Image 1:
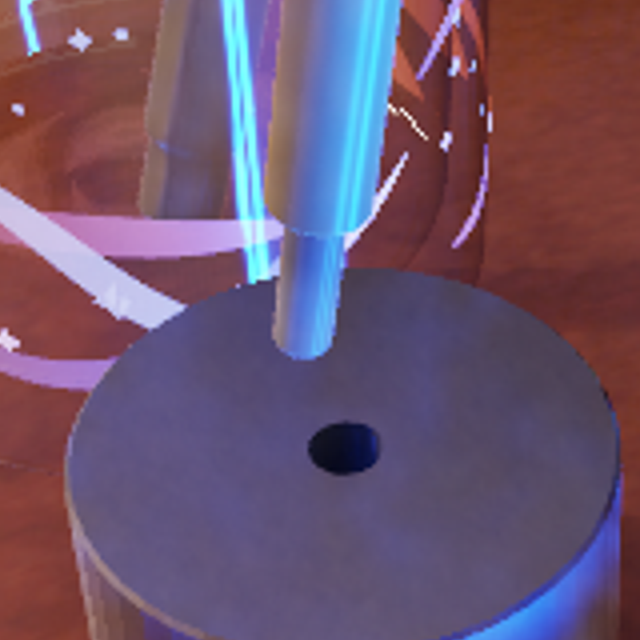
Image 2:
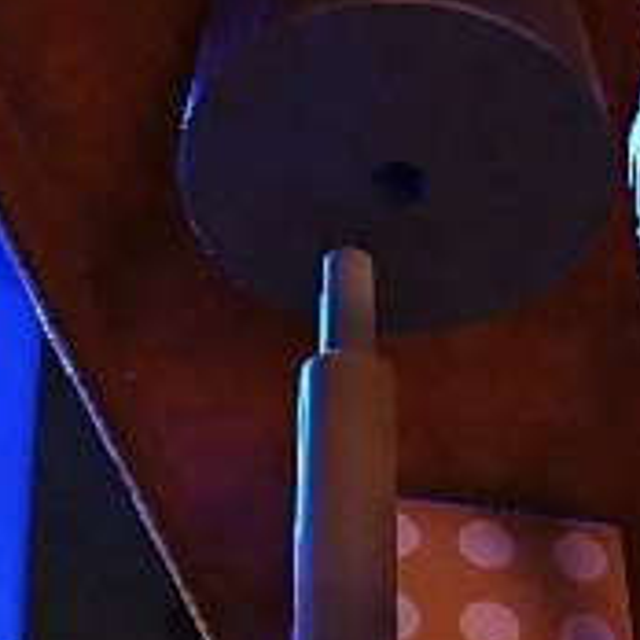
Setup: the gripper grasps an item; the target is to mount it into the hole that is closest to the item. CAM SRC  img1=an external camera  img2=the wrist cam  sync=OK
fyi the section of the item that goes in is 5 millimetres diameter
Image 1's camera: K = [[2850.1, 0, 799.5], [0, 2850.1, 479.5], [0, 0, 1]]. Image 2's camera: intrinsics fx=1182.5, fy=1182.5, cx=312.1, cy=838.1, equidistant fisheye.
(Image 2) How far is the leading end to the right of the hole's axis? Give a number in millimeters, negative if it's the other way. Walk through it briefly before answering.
Leading end at (348, 260), hole at (398, 185)
Gap along the axis ≈ 19.2 mm
Pushed straight in, it lands at (350, 153)
Its miss has a component of 47.0 px to the left
Scale that way ≈ 9.03 px/mm
Offset = 47.0 / 9.03 = 5.2 mm
Answer: -5.2

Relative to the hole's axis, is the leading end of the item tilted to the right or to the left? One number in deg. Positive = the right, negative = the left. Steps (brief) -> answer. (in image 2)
Leading end at (348, 260)
30 mm back along its center line: (346, 520)
If it were straight, that would be at (343, 489)
The difference has a component of 2.8 px to the right
At about 11.67 px/mm, that's 2.8 / 11.67 = 0.2 mm
Its tail end leans asin(0.2 / 30) = 0° that way
Answer: 0

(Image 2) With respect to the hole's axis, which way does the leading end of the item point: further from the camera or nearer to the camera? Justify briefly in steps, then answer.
If it were straight, the item would be seen about 40° from end-on
It's seen about 49° from end-on
Its tail end leans 49 - 40 = 9° further from the camera, so its leading end points nearer to the camera
Answer: nearer

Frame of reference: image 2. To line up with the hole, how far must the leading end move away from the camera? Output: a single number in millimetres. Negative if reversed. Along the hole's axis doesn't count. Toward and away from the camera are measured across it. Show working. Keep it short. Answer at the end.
Image 2: leading end at (348, 260), hole at (398, 185)
Image 1: leading end at (302, 341), hole at (345, 448)
Let g be the gap along the axis, d the offset away from image 2's camera, and s the offset to the right in image 2
s ≈ -5.2 mm
In image 2 it looks 7.7 mm out along the axis: 0.59 g + 0.8 d + 0.03 s = 7.7
In image 1 it looks -2.9 mm across the axis (right is positive): 0.96 d - 0.27 s = -2.9
Solving: g = 19.4 mm, d = -4.5 mm
Answer: 4.5

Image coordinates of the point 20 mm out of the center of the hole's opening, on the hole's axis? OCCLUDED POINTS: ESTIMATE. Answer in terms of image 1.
(333, 282)

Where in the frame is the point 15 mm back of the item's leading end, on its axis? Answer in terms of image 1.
(318, 198)

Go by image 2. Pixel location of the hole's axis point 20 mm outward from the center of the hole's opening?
(400, 298)

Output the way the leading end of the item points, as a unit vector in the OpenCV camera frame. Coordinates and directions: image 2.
[0.02, -0.98, 0.22]

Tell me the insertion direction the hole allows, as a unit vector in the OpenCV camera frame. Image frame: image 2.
[0.03, -0.93, 0.37]

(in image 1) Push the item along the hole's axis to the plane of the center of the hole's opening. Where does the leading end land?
(316, 500)

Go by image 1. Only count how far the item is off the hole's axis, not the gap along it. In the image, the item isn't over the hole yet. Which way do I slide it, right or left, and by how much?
Right, 3.0 mm

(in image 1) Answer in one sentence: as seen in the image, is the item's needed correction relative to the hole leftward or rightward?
Its needed correction is rightward.
